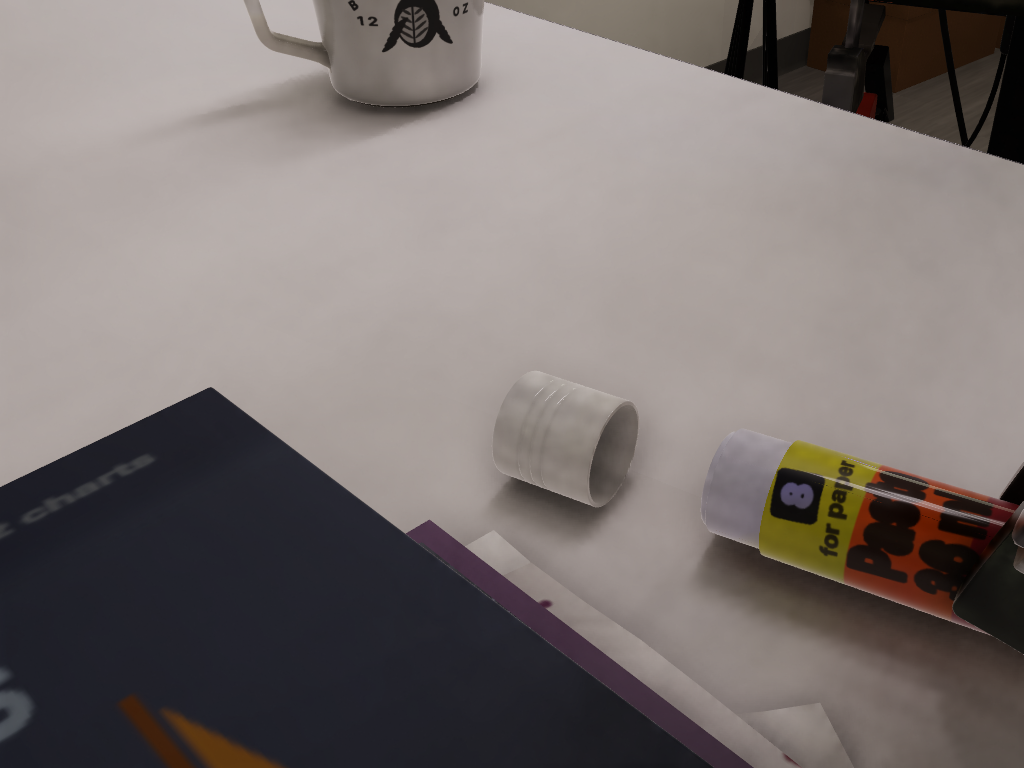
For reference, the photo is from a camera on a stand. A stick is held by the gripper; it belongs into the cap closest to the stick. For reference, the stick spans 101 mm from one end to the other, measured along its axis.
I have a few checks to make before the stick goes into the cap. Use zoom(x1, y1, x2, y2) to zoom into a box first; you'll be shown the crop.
zoom(404, 90, 1024, 710)
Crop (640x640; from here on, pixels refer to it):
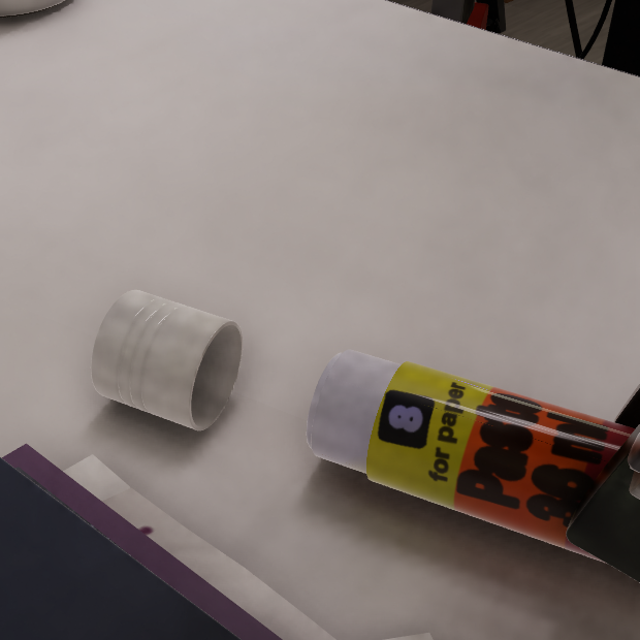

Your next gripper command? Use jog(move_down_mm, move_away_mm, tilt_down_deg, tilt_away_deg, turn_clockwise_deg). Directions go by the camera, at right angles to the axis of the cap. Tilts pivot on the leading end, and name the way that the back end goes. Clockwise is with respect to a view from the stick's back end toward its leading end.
jog(3.1, 0.2, 1, 0, 0)

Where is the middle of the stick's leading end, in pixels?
(325, 400)

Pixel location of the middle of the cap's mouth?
(217, 376)

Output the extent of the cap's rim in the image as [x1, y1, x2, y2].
[191, 325, 241, 426]

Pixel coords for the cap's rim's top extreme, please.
(234, 325)

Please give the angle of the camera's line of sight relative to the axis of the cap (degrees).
69

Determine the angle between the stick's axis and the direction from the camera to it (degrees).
74

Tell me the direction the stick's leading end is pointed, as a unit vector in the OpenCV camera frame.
[-0.85, -0.26, 0.45]

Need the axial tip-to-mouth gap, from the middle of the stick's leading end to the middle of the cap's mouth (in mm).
28.3

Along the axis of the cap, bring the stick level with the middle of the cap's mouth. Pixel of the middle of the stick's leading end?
(220, 364)

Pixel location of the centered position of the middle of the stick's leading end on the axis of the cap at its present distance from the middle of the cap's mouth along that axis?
(321, 412)

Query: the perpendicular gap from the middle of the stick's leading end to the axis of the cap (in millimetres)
3.1
